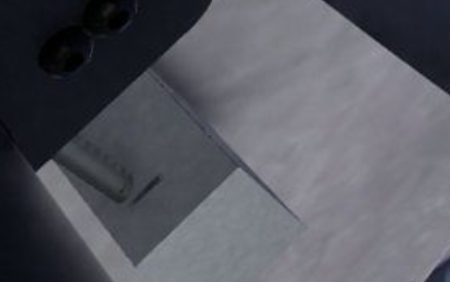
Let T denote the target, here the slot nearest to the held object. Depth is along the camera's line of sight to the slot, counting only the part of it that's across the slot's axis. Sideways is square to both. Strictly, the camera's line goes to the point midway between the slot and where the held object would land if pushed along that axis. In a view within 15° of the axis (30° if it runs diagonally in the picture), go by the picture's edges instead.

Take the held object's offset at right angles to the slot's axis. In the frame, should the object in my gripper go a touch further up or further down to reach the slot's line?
up
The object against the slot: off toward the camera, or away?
away
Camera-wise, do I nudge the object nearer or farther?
nearer
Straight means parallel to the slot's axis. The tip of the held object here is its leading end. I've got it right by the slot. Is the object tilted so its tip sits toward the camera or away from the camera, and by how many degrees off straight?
Tip away from the camera, 6°
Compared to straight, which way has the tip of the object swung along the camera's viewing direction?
Away from the camera
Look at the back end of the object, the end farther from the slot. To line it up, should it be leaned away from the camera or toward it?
Away
